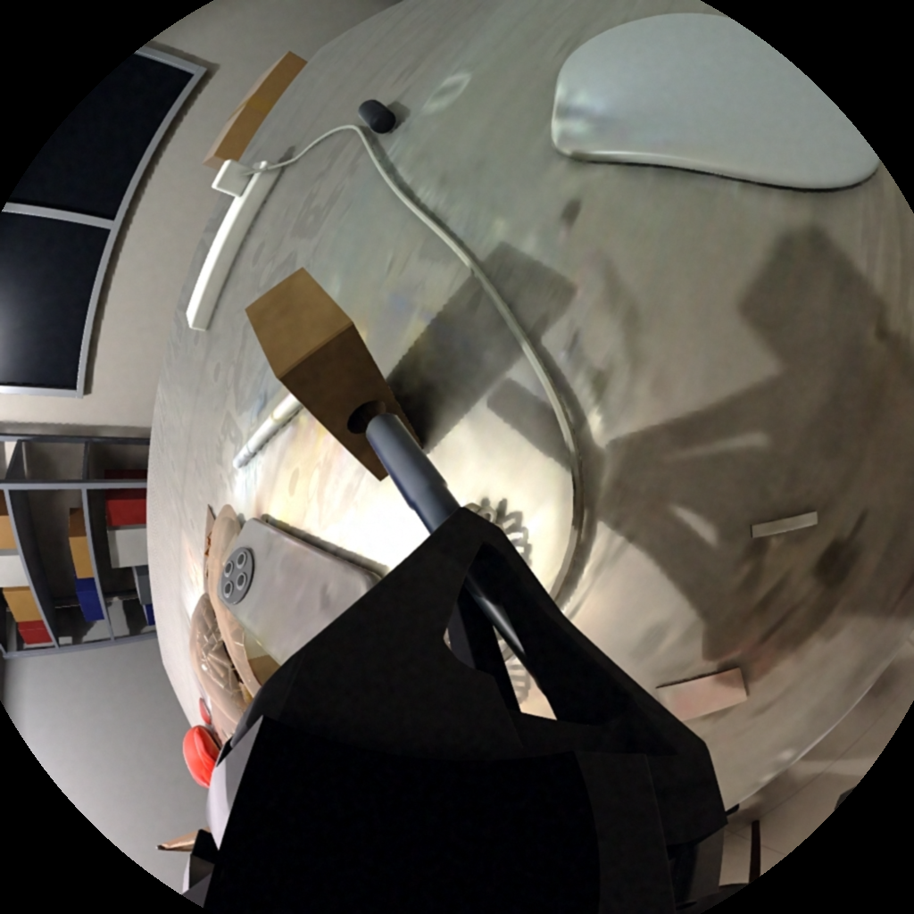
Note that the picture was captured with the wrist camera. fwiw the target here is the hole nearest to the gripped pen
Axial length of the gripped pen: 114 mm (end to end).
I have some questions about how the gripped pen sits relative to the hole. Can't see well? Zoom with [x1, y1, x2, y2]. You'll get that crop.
[310, 380, 490, 560]
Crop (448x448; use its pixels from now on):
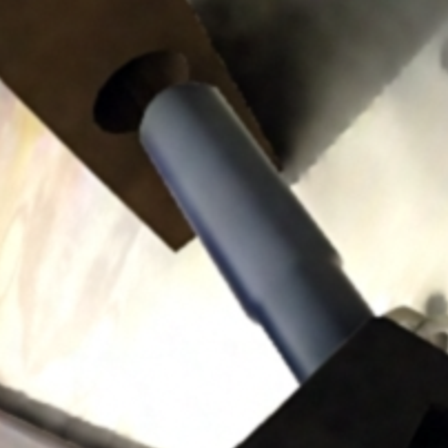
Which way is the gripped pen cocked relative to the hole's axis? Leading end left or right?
Right
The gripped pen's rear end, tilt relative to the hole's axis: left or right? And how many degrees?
Left, 2.7°
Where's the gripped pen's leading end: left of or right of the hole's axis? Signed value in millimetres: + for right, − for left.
2.4
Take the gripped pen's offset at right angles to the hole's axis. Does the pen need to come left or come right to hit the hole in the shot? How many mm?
Left, 2.4 mm
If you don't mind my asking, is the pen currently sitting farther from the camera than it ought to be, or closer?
farther
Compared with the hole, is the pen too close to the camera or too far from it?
Too far
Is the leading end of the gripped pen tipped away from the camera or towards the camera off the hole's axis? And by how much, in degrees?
Away, 6.4°
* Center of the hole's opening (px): (141, 93)
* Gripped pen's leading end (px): (175, 109)
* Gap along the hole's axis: 3.2 mm
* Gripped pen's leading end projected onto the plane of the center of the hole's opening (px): (164, 94)
